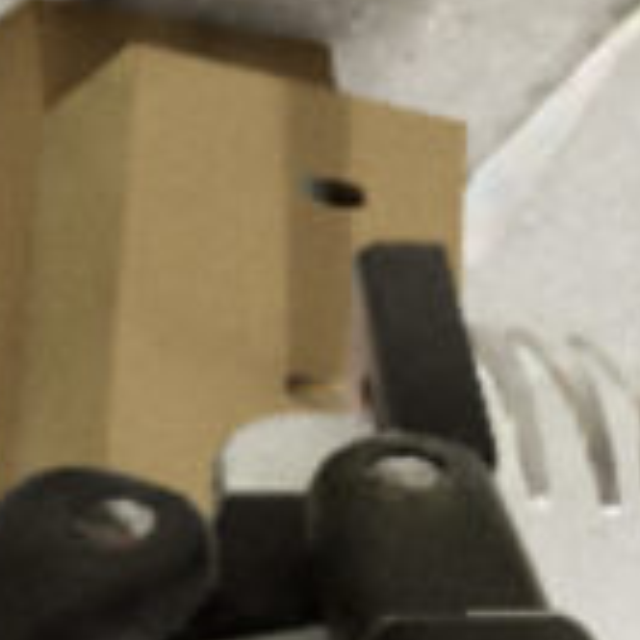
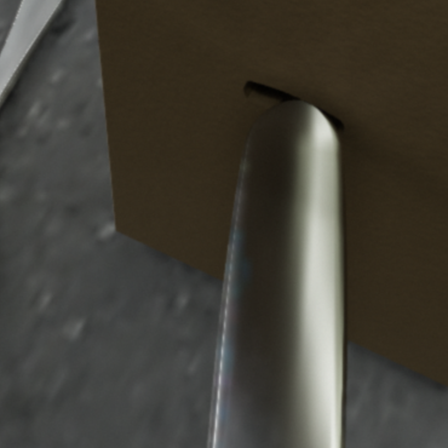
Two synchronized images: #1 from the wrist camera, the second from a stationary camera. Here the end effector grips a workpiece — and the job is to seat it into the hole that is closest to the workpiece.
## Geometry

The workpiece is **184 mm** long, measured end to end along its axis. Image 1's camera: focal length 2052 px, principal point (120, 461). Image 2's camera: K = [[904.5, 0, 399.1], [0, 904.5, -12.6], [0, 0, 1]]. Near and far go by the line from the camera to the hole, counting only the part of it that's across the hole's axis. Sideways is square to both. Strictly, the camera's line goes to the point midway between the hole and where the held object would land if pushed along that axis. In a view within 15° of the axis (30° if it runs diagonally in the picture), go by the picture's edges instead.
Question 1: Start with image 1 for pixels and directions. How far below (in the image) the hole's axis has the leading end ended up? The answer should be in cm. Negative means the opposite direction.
+0.2

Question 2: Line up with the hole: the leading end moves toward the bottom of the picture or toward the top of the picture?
up

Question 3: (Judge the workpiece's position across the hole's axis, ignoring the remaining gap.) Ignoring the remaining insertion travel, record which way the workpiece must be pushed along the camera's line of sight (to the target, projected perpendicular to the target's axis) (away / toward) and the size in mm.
Away, 2 mm

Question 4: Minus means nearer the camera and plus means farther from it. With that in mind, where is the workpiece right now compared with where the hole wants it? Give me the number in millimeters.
-2 mm

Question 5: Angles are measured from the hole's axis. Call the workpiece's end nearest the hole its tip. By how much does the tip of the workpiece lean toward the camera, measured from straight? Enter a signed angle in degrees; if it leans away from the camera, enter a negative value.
-24°

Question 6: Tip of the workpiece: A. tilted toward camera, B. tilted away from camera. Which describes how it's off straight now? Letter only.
B
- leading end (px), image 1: (319, 404)
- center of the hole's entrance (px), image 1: (320, 392)
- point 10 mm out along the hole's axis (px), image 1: (350, 381)
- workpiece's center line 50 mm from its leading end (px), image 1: (358, 391)
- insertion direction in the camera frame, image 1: [-0.40, 0.14, 0.90]
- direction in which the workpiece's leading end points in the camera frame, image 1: [-0.02, 0.01, 1.00]
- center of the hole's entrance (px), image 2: (294, 108)
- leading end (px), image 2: (297, 106)
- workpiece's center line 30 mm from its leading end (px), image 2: (283, 346)
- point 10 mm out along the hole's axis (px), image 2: (254, 174)
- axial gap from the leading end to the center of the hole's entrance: 0.1 cm
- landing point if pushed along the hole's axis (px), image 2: (301, 99)
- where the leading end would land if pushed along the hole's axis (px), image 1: (315, 405)

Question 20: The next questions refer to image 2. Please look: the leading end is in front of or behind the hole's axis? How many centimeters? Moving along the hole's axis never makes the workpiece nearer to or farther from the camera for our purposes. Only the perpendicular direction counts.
in front, 0.2 cm

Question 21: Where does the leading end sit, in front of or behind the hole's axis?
in front
